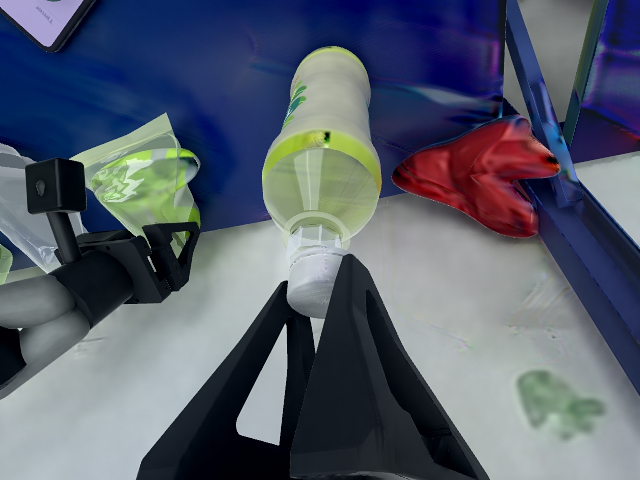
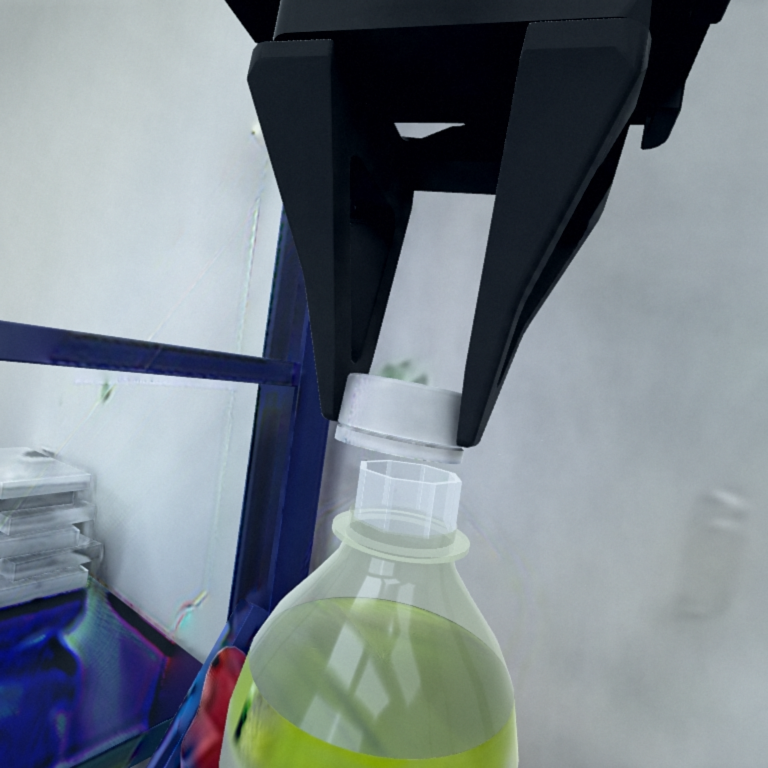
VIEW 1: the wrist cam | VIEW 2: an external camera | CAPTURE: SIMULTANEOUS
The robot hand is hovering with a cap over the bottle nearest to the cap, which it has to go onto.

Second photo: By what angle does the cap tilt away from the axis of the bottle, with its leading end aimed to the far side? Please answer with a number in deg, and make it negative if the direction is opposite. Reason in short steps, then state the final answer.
If it were straight, the cap would be seen about 82° from end-on
It's seen about 85° from end-on
Its rear end leans 85 - 82 = 3° to the far side, so its leading end points to the near side
Answer: -3
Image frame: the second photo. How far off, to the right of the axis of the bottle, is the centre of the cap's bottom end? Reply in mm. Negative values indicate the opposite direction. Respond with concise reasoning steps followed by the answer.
Leading end at (397, 449), bottle at (409, 470)
Gap along the axis ≈ 4.0 mm
Pushed straight on, it lands at (395, 465)
Its miss has a component of 14.1 px left
Scale that way ≈ 4.24 px/mm
Offset = 14.1 / 4.24 = 3.3 mm
Answer: -3.3
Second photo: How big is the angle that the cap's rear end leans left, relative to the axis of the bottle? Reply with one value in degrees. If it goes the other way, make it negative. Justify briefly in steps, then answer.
Leading end at (397, 449)
10 mm back along its center line: (405, 408)
If it were straight, that would be at (403, 408)
The difference has a component of 2.4 px right
At about 4.16 px/mm, that's 2.4 / 4.16 = 0.6 mm
Its rear end leans asin(0.6 / 10) = 3° that way, so its leading end points left
Answer: -3
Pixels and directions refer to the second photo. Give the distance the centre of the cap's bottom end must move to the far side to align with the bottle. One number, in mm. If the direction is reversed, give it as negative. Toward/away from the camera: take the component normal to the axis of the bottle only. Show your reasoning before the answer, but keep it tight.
The second photo: leading end at (397, 449), bottle at (409, 470)
The first photo: leading end at (325, 269), bottle at (314, 261)
Let g be the gap along the axis, d the offset away from the second photo's camera, and s the offset to the right in the second photo
s ≈ -3.3 mm
In the second photo it looks 4.7 mm out along the axis: 0.98 g + 0.18 d = 4.7
In the first photo it looks 5.3 mm across the axis (right is positive): 0.8 d - 0.59 s = 5.3
Solving: g = 4.0 mm, d = 4.2 mm
Answer: -4.2
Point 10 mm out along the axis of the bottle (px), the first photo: (312, 279)
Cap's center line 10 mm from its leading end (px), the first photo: (325, 289)
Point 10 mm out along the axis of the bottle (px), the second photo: (415, 428)
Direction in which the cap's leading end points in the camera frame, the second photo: [-0.19, 0.98, -0.03]
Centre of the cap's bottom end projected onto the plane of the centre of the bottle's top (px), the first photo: (326, 262)
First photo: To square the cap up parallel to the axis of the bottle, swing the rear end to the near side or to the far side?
Near side
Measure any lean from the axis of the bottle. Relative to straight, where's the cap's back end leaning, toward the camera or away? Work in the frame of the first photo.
It's leaning away from the camera.
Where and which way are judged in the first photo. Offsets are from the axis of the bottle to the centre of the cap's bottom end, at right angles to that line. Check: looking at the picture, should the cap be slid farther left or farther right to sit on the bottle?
Farther left
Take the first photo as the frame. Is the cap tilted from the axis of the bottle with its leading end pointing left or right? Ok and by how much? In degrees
0°
